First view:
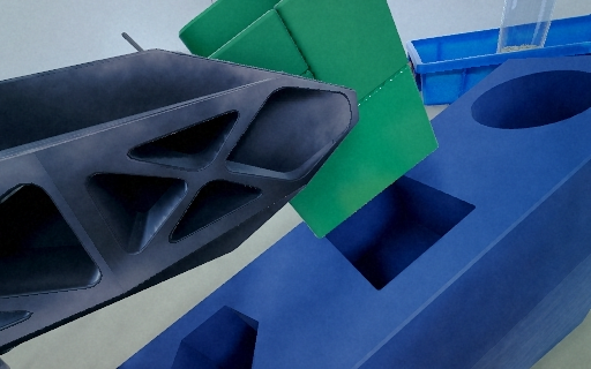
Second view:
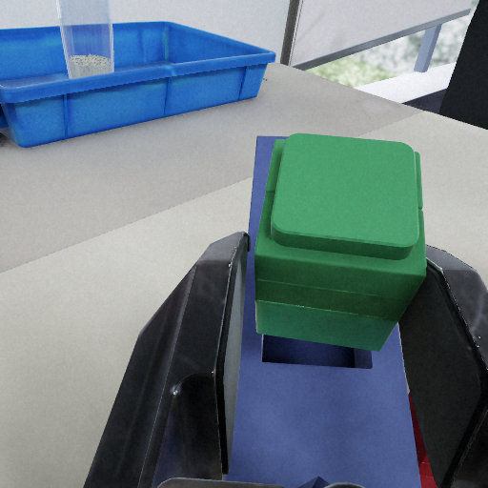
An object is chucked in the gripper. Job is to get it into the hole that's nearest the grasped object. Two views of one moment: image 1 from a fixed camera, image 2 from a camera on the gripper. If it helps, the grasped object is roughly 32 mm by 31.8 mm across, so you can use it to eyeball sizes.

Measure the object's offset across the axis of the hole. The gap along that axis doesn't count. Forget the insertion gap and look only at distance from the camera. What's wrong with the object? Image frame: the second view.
Too close to the camera.
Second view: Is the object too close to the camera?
Yes.
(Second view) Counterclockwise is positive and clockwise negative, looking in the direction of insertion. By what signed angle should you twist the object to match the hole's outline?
+5°
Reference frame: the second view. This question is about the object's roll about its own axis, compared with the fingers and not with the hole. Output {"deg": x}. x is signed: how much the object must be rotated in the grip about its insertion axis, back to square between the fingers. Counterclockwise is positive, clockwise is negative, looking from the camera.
{"deg": 6}
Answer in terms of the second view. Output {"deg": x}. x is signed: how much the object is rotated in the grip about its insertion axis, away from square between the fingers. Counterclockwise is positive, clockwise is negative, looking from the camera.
{"deg": -6}
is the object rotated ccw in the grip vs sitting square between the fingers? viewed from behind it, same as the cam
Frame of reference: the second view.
no
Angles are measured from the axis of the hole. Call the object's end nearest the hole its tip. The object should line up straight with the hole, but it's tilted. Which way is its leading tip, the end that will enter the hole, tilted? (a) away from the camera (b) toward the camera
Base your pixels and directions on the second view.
a
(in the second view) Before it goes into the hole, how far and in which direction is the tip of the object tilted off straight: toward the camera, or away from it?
4° away from the camera
